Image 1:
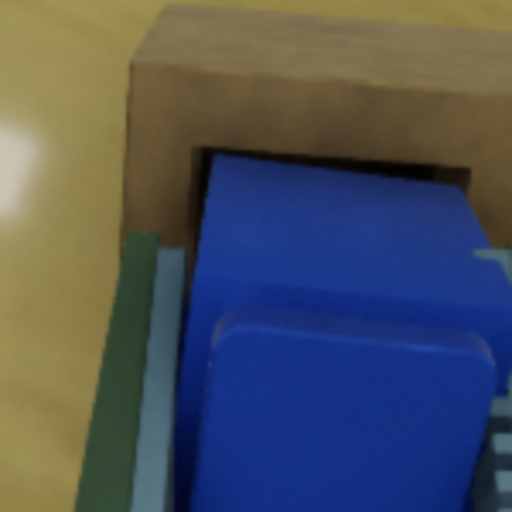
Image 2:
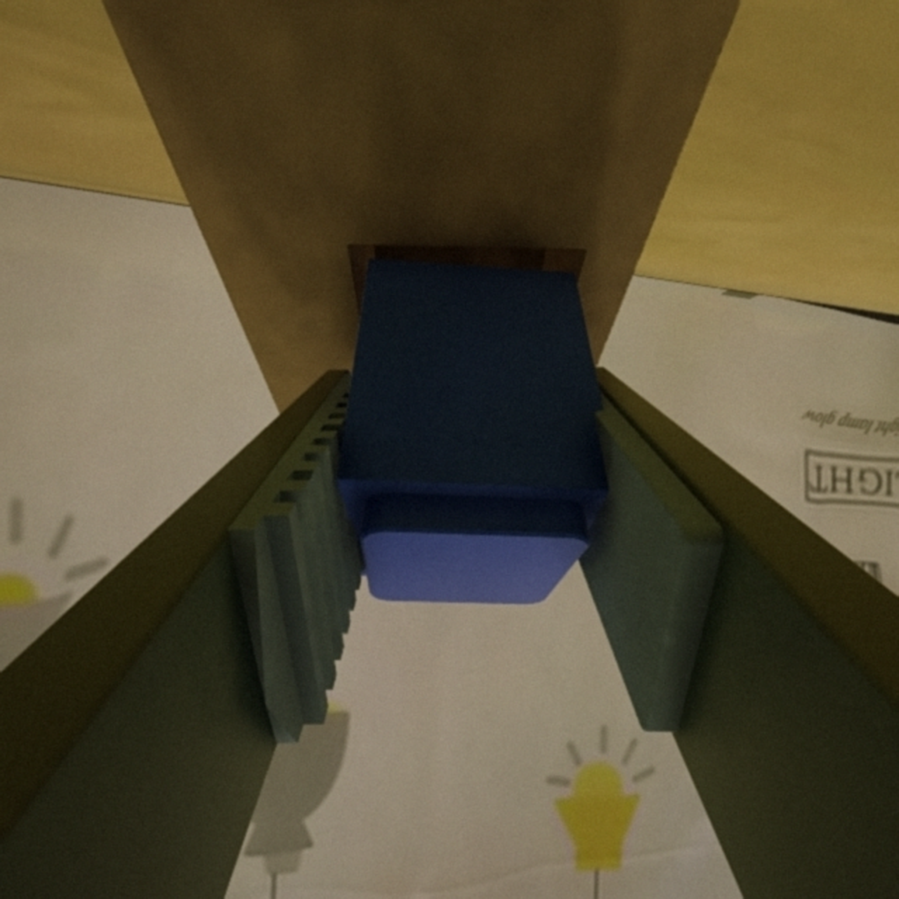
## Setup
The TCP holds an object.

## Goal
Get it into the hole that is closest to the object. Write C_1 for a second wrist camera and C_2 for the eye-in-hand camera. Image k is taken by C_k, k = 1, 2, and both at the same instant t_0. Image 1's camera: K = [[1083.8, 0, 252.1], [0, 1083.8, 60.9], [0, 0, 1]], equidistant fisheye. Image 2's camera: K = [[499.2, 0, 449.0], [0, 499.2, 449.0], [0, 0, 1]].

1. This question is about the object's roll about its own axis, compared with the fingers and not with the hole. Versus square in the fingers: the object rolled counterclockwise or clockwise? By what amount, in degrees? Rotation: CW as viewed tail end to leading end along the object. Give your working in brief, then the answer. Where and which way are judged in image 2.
Across its leading end, its midline runs from (373, 335) to (550, 345)
Square in the fingers, that would run from (374, 341) to (551, 339)
So it's rolled about 5° clockwise
Answer: 5° clockwise

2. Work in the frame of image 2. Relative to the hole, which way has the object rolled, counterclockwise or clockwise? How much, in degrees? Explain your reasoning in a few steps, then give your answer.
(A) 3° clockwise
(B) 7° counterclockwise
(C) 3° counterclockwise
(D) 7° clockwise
Across its leading end, its midline runs from (373, 335) to (550, 345)
Matched to the hole, that would run from (373, 338) to (551, 342)
So it's rolled about 3° clockwise
Answer: A
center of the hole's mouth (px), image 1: (319, 286)
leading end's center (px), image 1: (319, 284)
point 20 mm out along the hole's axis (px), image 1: (326, 355)
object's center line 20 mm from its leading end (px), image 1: (326, 353)
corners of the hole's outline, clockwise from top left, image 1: (192, 145), (471, 167), (433, 410), (175, 393)
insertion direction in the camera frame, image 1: [0.02, -0.20, 0.98]
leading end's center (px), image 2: (462, 340)
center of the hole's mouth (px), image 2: (462, 335)
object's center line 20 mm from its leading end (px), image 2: (464, 431)
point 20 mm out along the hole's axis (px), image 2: (464, 425)
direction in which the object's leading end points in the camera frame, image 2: [0.00, -0.84, 0.55]
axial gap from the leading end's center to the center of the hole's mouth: 0.7 mm
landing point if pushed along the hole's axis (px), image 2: (462, 337)
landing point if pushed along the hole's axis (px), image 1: (319, 282)

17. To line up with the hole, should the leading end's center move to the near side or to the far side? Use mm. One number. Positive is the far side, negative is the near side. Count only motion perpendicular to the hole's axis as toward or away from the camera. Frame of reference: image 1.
0.6

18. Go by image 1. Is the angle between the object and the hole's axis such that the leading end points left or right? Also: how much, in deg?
0°
